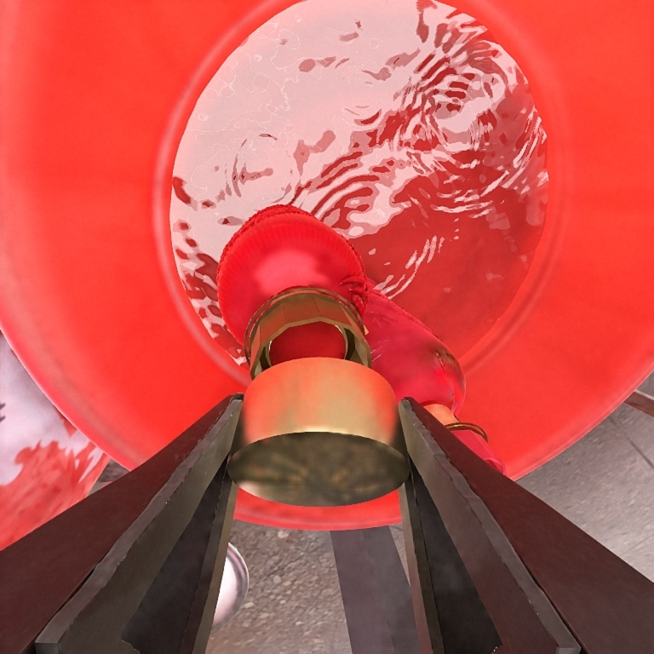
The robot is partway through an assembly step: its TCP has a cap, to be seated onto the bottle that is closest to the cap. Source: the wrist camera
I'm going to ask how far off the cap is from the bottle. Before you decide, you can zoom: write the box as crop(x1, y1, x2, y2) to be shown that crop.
crop(220, 290, 530, 600)
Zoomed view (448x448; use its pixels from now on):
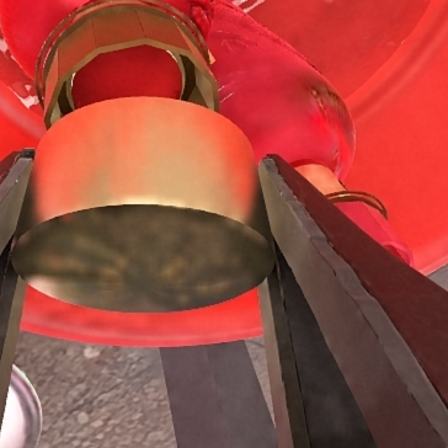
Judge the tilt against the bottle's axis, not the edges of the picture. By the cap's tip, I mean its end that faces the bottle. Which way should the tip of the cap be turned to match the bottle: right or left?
Left
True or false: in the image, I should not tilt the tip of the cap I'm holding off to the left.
False
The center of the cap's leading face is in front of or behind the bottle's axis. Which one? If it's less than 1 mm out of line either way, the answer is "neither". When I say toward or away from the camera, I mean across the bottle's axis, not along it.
behind
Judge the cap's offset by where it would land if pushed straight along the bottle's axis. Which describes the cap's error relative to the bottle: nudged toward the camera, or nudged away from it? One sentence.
It's nudged away from the camera.
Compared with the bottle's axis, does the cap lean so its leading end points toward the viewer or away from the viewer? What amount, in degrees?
toward, 15°
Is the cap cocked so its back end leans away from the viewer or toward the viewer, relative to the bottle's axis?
away
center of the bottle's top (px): (136, 120)
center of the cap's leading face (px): (145, 166)
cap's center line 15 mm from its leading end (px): (144, 232)
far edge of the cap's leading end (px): (163, 217)
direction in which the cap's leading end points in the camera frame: [0.00, -0.68, 0.73]
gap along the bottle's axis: 10 mm
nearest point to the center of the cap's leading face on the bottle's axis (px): (143, 147)
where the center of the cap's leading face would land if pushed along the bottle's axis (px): (138, 138)
